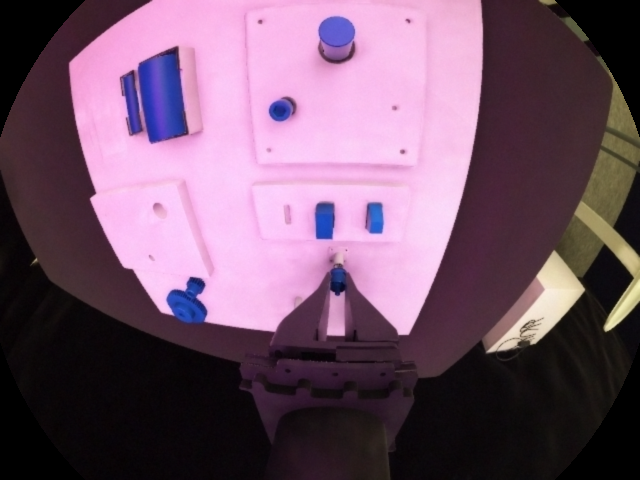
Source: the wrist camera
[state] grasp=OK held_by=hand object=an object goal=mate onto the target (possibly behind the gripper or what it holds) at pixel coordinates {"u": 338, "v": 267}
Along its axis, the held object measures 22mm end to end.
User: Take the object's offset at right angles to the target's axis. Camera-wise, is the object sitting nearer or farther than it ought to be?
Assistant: nearer
